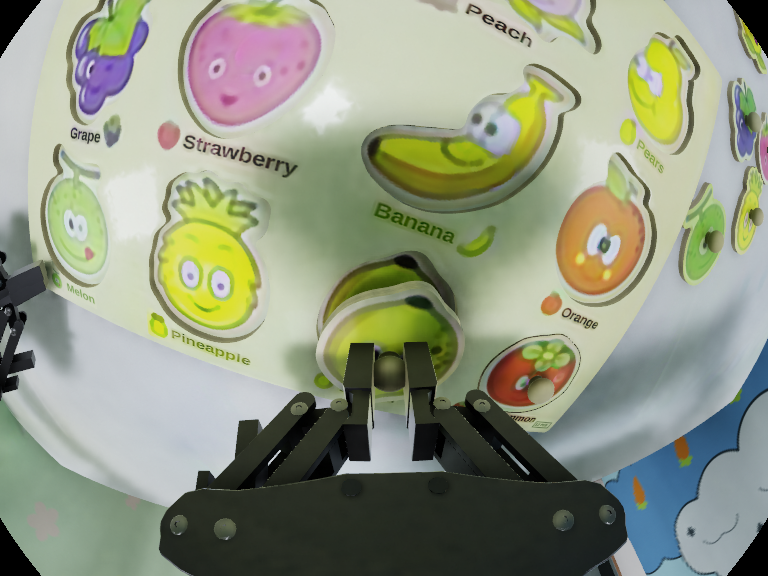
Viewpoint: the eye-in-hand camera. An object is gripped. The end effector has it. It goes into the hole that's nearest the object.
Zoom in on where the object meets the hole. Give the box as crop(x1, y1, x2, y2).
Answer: crop(260, 190, 540, 470)
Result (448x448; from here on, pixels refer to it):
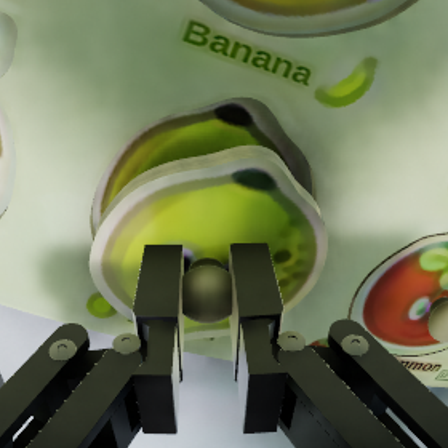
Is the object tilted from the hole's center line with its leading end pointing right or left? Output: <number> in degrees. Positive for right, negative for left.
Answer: +3.8
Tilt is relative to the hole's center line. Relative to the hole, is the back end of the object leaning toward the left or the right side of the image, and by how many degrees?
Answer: Toward the left side, 3.8 degrees
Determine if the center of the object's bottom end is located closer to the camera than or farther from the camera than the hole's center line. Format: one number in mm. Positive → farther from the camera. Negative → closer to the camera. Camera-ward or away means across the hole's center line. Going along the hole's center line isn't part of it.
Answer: +3.2
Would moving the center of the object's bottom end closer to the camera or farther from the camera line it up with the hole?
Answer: closer
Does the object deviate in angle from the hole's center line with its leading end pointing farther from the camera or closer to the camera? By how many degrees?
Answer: 9.0 degrees closer
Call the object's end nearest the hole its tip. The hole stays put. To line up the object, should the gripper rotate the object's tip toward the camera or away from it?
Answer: Rotate the tip 9.0° away from the camera.
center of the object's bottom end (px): (207, 255)
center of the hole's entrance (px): (205, 221)
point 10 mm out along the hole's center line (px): (208, 248)
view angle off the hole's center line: 33.9 degrees
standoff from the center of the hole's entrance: 8.1 mm
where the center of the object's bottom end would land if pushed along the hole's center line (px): (205, 233)
